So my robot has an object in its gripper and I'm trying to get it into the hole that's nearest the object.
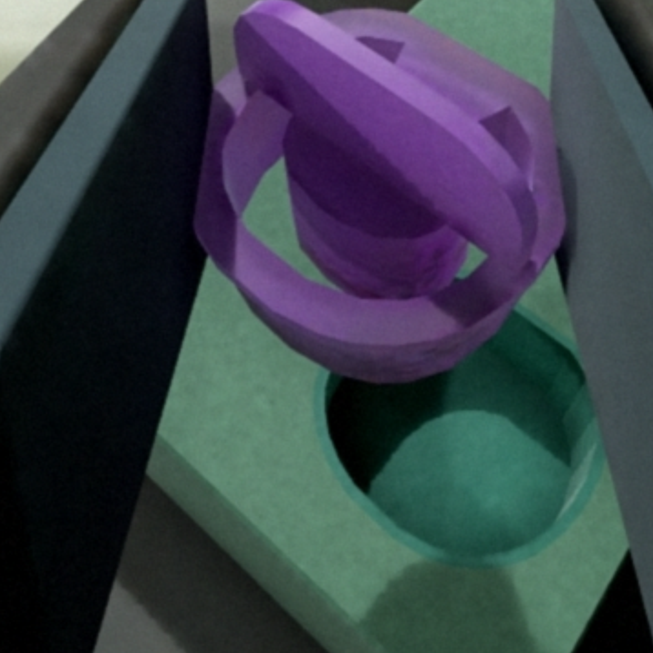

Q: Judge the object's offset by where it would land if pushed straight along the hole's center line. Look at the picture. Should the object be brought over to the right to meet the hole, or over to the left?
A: right
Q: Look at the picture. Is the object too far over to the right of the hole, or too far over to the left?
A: left
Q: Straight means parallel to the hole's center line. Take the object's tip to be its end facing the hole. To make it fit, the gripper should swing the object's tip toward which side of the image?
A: Left
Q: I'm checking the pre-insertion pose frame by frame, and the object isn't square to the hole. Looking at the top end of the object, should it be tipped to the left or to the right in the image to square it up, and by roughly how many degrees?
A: To the right, about 4°
